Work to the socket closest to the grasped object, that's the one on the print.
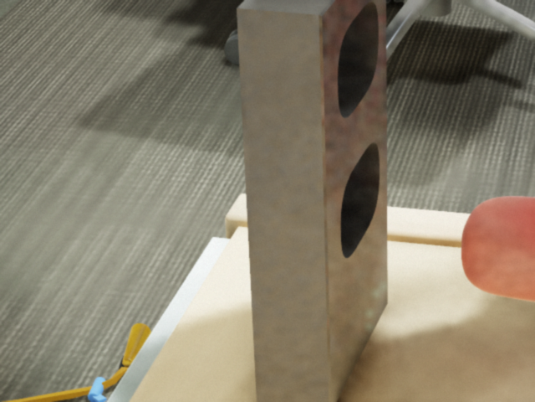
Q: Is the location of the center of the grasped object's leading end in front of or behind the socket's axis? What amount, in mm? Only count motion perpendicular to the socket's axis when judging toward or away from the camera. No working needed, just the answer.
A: Behind, 7 mm
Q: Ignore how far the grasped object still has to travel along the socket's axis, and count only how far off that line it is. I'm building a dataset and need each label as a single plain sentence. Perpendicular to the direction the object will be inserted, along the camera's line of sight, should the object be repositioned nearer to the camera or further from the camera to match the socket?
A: It should be repositioned nearer to the camera.
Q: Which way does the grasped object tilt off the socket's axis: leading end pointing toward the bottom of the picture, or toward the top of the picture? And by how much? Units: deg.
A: 0°
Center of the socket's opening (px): (360, 199)
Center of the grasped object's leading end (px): (463, 239)
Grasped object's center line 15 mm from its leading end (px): (517, 246)
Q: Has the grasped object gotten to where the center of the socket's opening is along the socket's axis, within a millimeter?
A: No
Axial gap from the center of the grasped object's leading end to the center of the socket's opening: 28 mm
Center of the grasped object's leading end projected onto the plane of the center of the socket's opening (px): (363, 227)
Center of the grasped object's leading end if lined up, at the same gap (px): (462, 211)
